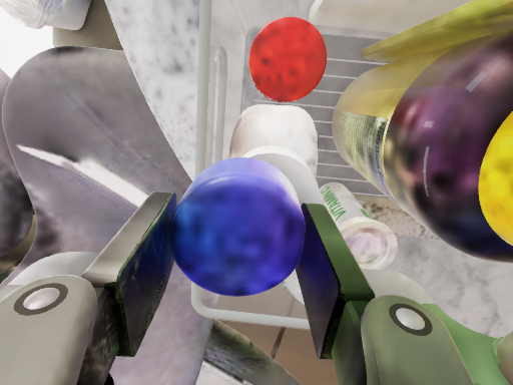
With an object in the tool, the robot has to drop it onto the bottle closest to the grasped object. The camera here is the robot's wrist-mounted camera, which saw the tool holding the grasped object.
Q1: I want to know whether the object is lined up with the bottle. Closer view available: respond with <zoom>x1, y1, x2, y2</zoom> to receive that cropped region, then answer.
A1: <zoom>70, 70, 370, 370</zoom>
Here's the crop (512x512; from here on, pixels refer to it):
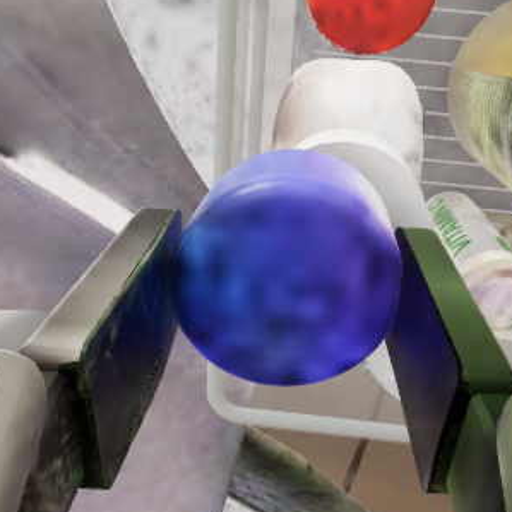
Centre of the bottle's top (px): (340,230)
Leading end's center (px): (292,247)
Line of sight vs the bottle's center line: 21.3°
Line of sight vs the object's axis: 29.0°
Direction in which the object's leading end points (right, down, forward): [-0.01, -0.41, 0.91]
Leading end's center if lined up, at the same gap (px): (340,240)
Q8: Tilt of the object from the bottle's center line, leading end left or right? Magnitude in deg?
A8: Left, 3.7°
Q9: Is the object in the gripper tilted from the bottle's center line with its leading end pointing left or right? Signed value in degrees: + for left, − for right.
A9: 3.7
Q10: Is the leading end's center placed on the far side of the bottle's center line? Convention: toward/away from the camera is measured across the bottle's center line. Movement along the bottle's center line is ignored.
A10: Yes
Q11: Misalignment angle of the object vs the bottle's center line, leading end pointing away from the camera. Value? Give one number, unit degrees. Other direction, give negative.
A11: -5.1
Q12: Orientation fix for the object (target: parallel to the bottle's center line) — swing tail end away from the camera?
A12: No
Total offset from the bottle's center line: 9.4 mm
